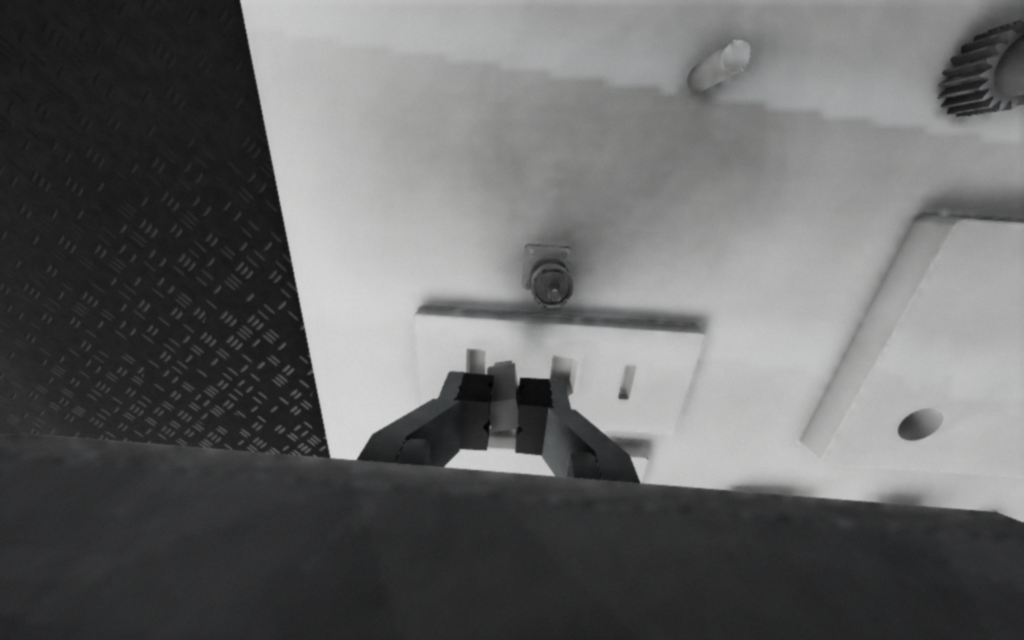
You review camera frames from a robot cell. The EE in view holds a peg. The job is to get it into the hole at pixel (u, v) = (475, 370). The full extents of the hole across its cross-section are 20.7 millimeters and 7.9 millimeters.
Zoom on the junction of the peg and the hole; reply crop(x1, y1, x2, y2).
crop(400, 260, 590, 450)
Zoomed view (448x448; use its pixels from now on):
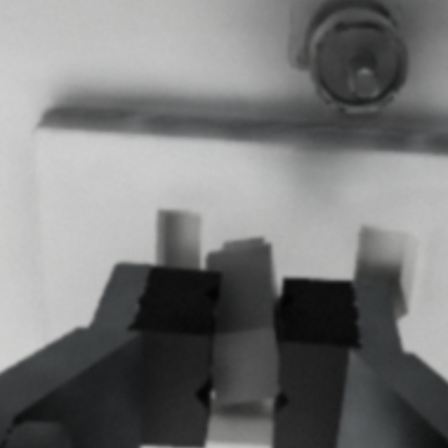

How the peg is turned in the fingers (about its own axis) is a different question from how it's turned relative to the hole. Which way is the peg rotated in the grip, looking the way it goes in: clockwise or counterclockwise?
counterclockwise

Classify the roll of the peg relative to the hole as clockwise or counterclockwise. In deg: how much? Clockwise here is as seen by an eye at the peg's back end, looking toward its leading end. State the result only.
13° counterclockwise

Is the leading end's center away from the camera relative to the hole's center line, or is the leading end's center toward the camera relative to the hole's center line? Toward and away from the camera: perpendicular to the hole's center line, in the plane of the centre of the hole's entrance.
Toward

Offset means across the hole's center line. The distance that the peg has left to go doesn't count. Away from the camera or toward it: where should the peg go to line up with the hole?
Away from it

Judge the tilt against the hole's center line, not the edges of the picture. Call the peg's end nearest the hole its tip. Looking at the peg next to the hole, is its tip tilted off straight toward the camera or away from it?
Its tip is tilted off away from the camera.

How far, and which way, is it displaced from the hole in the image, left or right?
13 mm right

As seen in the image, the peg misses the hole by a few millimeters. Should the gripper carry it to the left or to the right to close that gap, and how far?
To the left, 13 mm
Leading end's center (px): (252, 293)
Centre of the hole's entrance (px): (178, 261)
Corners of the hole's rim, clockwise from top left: (156, 208), (202, 212), (198, 311), (155, 308)
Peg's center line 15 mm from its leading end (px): (248, 332)
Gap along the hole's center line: 15 mm
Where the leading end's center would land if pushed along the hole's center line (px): (255, 246)
